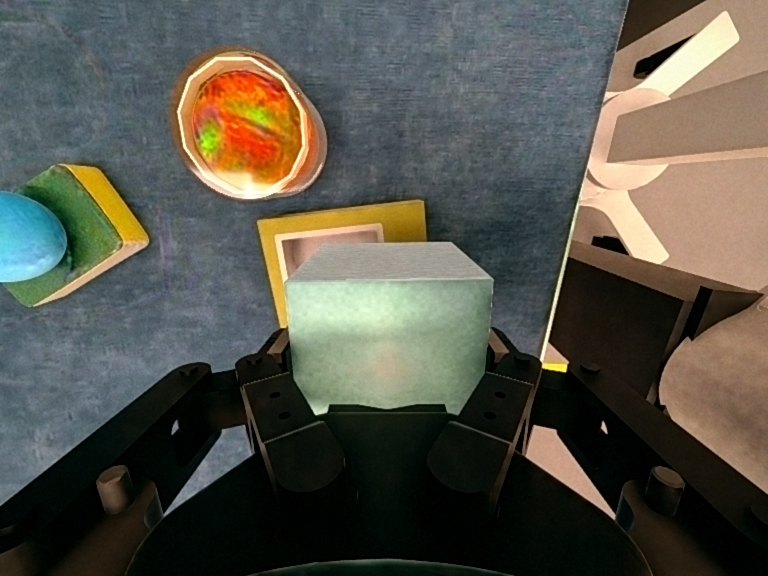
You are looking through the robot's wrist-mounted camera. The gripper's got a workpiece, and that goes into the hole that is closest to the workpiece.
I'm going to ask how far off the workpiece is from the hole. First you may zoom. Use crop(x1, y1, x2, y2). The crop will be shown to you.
crop(210, 100, 530, 420)
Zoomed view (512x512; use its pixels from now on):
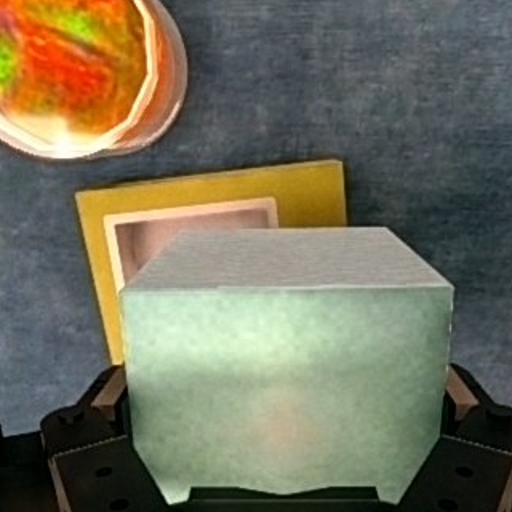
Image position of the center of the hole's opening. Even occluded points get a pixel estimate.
(201, 291)
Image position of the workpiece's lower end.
(282, 328)
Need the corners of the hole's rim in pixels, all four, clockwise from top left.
(111, 224), (267, 207), (284, 353), (141, 368)
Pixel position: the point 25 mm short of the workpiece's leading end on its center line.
(282, 355)
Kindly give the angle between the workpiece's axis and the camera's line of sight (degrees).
20.1 degrees
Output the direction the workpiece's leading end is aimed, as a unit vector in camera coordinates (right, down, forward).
[0.01, -0.29, 0.96]
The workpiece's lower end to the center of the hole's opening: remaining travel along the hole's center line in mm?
68 mm
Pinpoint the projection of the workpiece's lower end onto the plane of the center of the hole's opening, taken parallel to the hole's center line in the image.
(281, 278)
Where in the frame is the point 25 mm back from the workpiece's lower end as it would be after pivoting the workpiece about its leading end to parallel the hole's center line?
(283, 356)
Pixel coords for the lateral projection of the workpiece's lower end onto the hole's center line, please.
(174, 344)
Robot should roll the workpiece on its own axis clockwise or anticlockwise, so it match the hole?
anticlockwise
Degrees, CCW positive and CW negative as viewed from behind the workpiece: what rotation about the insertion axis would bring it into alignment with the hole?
5.5°
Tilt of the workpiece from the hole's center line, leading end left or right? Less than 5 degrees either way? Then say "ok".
ok
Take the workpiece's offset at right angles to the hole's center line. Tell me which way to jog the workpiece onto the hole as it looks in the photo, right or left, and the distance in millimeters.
Left, 36 millimeters
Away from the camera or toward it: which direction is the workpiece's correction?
Away from the camera.
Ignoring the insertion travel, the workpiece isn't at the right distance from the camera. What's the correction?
Move it farther from the camera.
